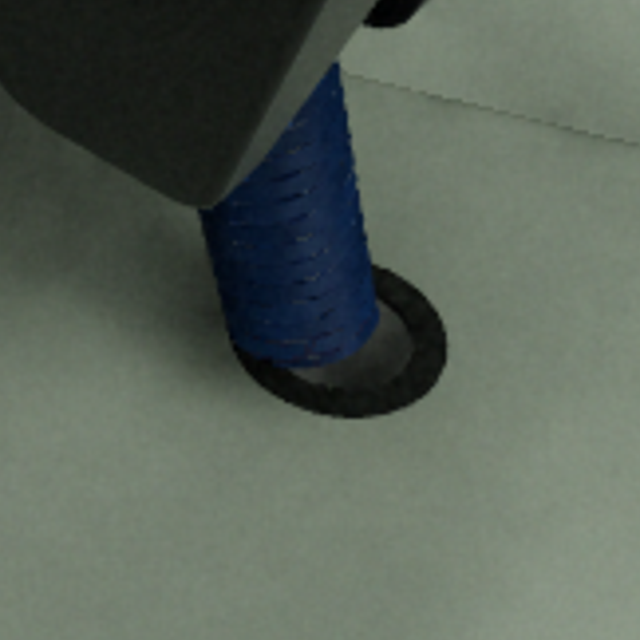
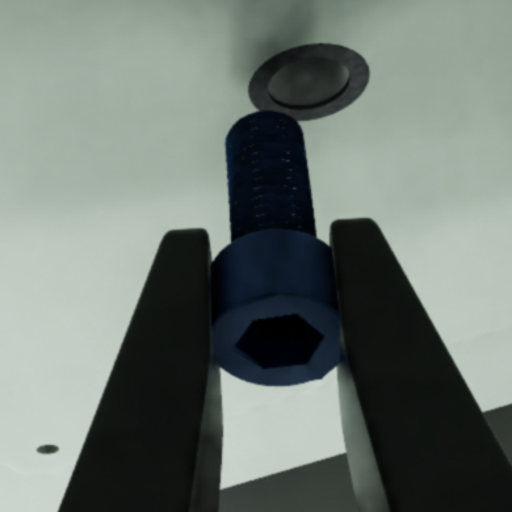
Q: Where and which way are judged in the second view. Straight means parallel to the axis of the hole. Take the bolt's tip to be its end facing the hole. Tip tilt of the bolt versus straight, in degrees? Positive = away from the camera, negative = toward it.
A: +16°
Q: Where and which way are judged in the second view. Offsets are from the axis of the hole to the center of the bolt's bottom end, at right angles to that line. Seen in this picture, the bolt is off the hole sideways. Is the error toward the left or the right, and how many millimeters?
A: Toward the left, 5.6 mm
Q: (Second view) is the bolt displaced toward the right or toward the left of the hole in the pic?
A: toward the left
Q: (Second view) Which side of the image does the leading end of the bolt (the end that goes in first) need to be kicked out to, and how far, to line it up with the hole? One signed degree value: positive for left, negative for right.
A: 3°
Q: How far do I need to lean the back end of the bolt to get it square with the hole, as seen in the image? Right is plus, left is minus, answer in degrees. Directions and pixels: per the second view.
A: 3°
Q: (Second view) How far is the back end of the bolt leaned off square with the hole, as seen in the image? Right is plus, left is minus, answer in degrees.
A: -3°
